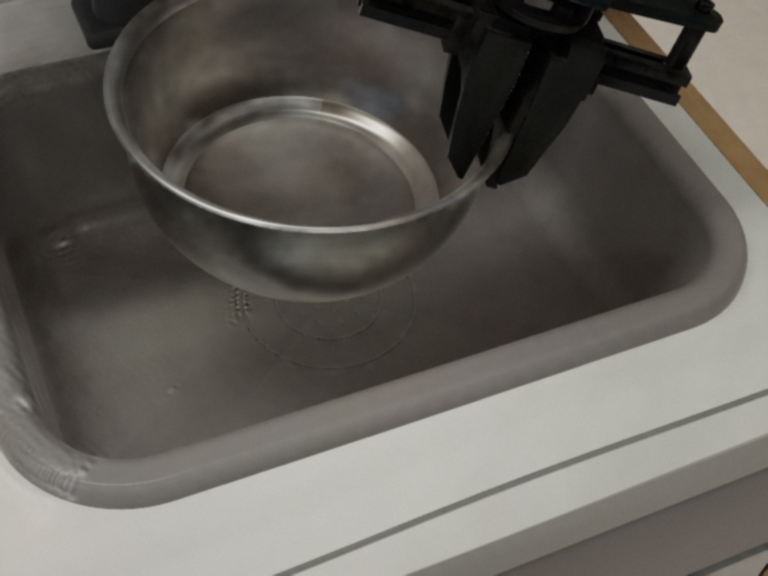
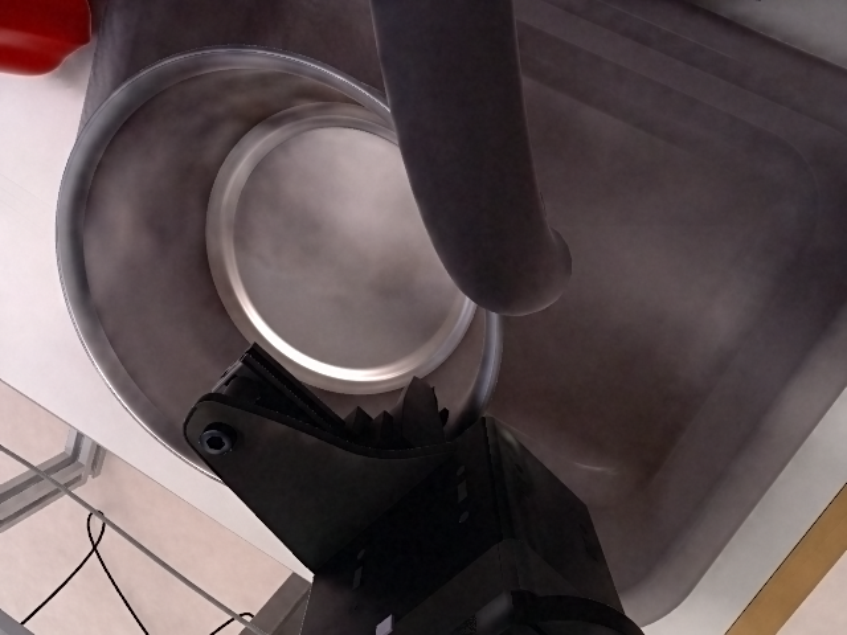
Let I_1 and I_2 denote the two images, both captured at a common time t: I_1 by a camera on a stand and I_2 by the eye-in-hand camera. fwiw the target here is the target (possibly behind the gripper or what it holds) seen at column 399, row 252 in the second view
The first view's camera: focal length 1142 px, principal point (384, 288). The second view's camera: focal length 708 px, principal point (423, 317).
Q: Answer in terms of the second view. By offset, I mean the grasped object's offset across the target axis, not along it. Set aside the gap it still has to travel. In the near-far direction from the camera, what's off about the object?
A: It's too far from the camera.
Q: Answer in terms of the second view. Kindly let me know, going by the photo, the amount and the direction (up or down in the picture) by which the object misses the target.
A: Up, 6 mm
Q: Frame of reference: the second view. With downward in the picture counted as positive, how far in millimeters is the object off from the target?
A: -6 mm
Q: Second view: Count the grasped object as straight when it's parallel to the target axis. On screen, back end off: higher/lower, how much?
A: Lower, 3.9°
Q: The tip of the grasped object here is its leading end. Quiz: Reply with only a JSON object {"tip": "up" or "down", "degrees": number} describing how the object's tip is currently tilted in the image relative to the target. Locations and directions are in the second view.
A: {"tip": "up", "degrees": 3.9}
